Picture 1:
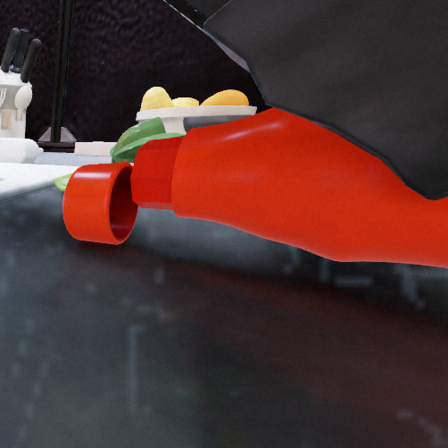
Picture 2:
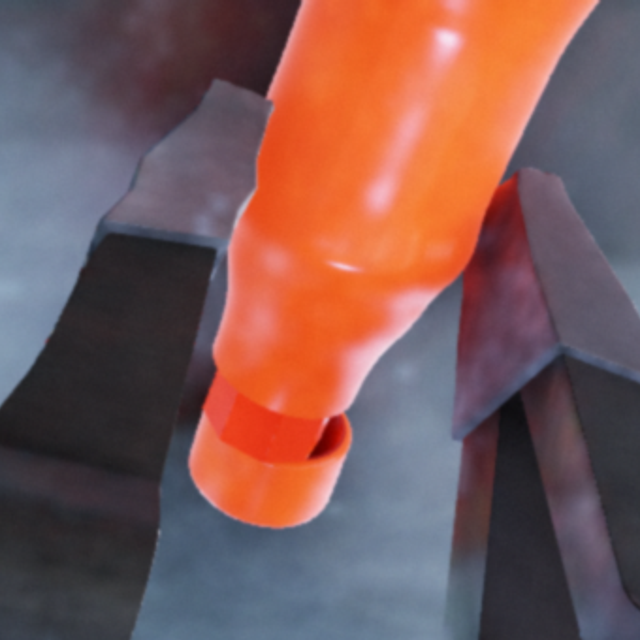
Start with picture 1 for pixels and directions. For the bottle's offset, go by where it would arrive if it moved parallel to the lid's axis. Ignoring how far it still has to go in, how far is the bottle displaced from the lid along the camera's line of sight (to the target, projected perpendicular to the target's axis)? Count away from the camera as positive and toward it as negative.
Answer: +3.0 mm
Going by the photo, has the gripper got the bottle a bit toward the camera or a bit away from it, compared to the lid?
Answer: A bit away from the camera, 3.0 mm.
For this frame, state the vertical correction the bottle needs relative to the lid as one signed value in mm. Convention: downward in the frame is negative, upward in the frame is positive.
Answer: -7.0 mm
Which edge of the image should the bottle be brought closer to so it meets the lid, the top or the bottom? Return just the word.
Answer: bottom
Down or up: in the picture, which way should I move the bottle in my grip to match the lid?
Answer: down
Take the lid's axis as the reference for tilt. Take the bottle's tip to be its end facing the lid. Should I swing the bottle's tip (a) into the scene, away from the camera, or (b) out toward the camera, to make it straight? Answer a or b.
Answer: b
